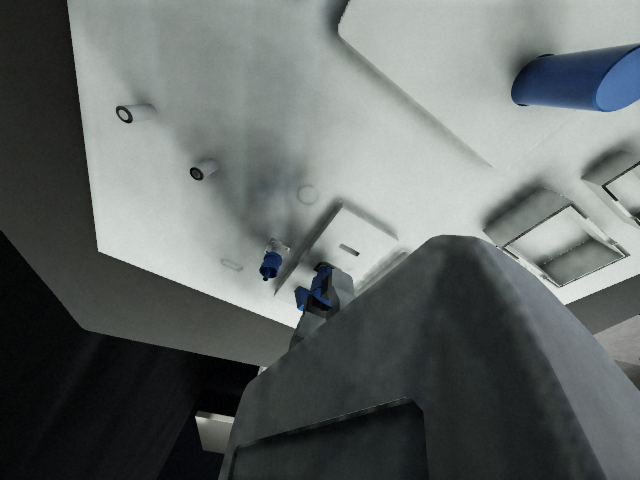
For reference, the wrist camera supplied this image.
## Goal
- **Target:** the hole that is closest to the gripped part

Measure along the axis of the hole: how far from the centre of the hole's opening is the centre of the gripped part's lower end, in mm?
2.2 mm
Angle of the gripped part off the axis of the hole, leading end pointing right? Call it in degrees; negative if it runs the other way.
+3
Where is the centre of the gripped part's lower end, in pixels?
x=328, y=272
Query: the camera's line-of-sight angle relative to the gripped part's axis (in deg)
45 degrees
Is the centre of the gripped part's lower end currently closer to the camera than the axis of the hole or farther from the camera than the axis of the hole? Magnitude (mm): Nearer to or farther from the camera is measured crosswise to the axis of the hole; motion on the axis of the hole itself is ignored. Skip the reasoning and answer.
Closer, 0.1 mm
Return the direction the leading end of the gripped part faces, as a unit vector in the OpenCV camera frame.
[0.14, -0.58, 0.80]
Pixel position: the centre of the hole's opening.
x=329, y=270
